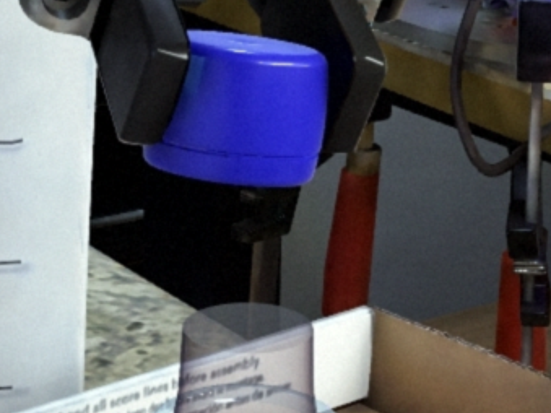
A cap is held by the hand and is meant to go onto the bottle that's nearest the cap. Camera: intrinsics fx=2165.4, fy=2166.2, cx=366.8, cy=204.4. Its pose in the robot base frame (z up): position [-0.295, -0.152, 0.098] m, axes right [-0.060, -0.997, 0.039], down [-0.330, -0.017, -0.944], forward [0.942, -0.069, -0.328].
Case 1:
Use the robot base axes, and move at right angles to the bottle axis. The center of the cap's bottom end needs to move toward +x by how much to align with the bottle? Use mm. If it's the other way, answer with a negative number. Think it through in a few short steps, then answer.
Move to the right ≈ 4.0 mm, along [-0.01, -1.00, 0.00]
Move further from the camera ≈ -2.0 mm, along [1.00, -0.01, 0.00]
x: 4.0 × -0.01 + -2.0 × 1.0 = -2.0 mm
=> -2.0

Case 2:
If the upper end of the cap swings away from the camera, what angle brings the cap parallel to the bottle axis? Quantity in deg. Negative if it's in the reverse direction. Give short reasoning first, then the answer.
If it were straight, the cap would be seen about 72° from end-on
It's seen about 80° from end-on
Its upper end leans 80 - 72 = 8° further from the camera, so its bottom points nearer to the camera
=> -8

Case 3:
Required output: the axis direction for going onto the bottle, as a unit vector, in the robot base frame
[0.00, 0.00, -1.00]

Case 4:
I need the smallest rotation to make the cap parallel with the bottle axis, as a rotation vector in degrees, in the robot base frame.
[-6, -9, 0]

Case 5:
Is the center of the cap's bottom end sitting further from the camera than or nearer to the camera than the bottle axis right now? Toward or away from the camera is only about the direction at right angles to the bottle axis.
further

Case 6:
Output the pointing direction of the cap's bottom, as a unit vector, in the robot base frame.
[-0.15, 0.11, -0.98]
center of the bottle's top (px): x=248, y=326
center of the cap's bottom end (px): x=228, y=169
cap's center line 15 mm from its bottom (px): x=239, y=82
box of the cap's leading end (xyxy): [142, 152, 313, 187]
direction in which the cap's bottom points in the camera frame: [-0.13, 0.98, 0.17]
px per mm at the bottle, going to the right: 5.8
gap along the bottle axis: 28.0 mm
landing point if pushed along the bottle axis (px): x=225, y=322
